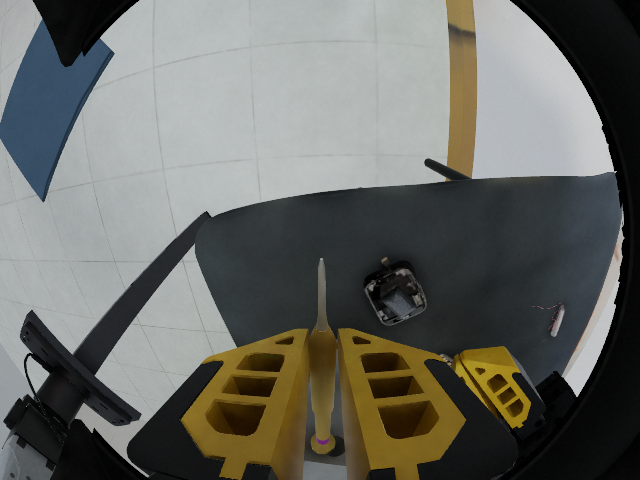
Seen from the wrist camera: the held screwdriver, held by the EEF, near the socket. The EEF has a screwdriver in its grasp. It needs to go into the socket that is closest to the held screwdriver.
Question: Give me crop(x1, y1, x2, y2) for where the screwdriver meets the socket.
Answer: crop(260, 380, 360, 480)
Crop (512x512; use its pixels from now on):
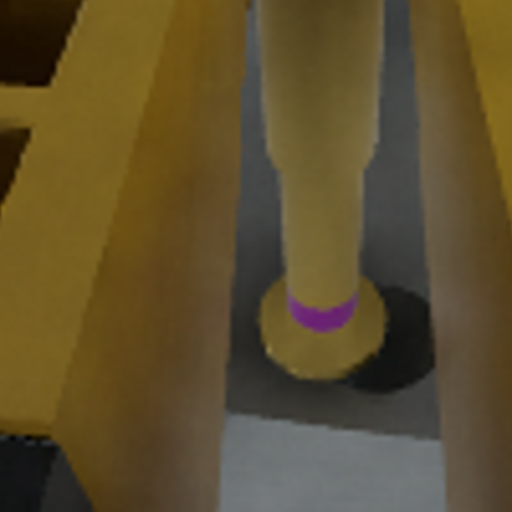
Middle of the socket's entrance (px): [378, 337]
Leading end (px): [322, 329]
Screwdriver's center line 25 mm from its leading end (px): [322, 246]
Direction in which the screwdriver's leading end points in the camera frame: [0.01, 0.88, 0.47]
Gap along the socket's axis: 4 mm
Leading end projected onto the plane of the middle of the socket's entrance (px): [322, 340]
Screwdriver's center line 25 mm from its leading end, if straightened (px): [321, 234]
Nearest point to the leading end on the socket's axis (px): [379, 326]
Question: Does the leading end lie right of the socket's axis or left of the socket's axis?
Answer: Left
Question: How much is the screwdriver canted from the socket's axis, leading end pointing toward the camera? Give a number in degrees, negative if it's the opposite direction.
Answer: -3
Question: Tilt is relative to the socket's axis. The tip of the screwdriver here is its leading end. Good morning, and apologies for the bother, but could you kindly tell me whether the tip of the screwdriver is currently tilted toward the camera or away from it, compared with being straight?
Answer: Away
